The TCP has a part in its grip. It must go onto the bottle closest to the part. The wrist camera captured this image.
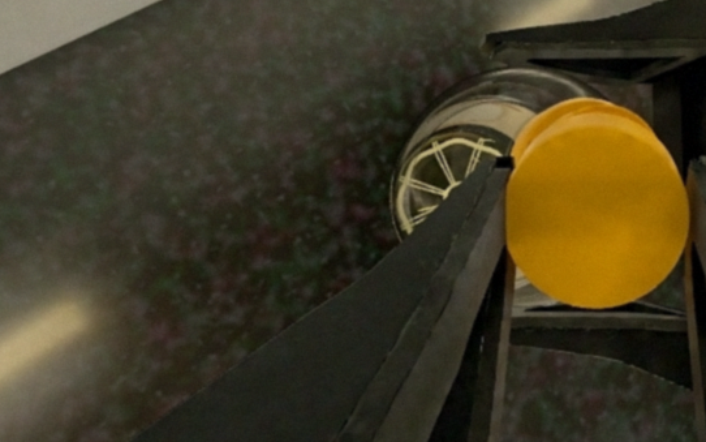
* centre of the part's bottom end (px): (596, 197)

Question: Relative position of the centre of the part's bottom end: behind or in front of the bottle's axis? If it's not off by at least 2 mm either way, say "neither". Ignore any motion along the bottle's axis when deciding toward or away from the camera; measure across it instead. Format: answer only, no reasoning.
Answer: in front

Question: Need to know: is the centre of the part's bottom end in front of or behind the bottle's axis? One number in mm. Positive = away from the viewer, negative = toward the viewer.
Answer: -7
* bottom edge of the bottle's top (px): (618, 231)
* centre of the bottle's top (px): (607, 166)
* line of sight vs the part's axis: 15°

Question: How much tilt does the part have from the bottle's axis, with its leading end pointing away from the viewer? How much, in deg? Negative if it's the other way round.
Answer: 22

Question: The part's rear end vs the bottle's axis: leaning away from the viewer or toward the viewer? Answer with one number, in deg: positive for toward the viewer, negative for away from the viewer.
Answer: 22

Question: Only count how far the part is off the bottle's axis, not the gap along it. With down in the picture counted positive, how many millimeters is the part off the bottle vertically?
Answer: 5 mm

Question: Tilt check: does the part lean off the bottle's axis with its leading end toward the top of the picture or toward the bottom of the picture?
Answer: up

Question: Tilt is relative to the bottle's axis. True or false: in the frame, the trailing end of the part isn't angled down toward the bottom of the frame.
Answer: False
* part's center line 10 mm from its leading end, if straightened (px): (616, 195)
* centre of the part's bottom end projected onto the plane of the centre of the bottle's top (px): (575, 199)
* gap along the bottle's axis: 12 mm
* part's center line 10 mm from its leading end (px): (595, 214)
